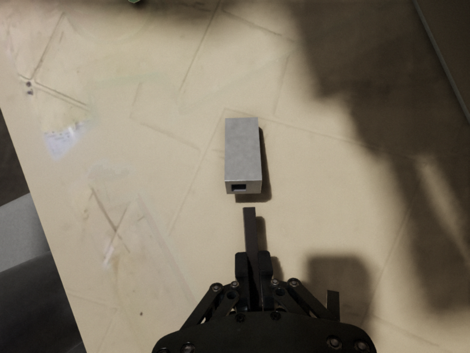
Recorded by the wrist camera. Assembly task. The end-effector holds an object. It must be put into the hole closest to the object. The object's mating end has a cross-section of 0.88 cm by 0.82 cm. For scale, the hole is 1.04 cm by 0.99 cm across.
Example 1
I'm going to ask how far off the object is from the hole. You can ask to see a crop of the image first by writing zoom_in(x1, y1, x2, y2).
zoom_in(190, 170, 290, 270)
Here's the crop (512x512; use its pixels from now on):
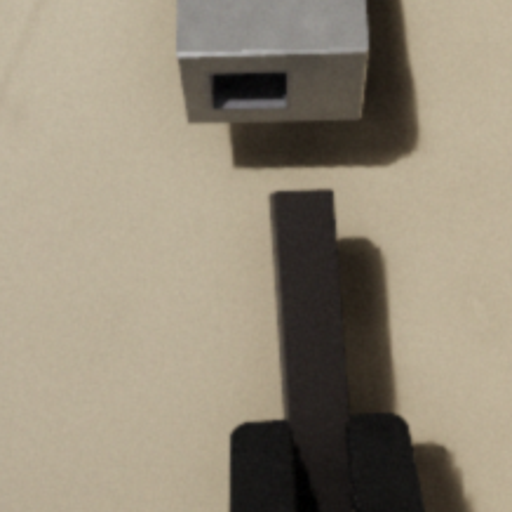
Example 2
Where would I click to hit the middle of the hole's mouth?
[248, 91]
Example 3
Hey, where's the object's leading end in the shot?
[300, 190]
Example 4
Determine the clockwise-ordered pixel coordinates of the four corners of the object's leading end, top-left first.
[268, 192], [273, 191], [333, 188], [325, 189]
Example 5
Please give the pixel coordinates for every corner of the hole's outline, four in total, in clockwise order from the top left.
[209, 74], [286, 72], [286, 107], [213, 109]
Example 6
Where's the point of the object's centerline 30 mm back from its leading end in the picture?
[313, 426]
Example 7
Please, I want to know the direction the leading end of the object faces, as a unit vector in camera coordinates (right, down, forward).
[-0.05, -0.99, 0.13]
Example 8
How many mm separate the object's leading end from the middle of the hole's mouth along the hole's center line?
11.5 mm
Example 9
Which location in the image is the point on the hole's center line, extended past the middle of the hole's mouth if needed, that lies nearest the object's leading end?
[250, 172]
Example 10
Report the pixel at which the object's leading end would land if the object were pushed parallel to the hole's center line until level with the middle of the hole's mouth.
[297, 110]
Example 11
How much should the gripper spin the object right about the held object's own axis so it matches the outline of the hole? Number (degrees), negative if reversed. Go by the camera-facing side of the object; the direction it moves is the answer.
-4
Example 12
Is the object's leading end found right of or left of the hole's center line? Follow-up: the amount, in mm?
Right, 6.4 mm
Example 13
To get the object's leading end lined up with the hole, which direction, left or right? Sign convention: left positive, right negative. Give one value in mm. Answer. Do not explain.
6.4
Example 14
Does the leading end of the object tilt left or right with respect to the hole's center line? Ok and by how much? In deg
Left, 1°
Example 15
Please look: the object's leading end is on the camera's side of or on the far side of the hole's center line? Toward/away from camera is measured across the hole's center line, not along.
Far side
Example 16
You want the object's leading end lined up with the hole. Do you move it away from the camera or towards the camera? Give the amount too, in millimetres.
Towards, 6.4 mm
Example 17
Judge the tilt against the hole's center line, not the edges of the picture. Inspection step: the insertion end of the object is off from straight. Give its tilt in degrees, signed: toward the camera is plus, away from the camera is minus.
21°
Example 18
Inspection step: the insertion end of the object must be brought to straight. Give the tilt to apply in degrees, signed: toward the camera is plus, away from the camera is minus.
-21°
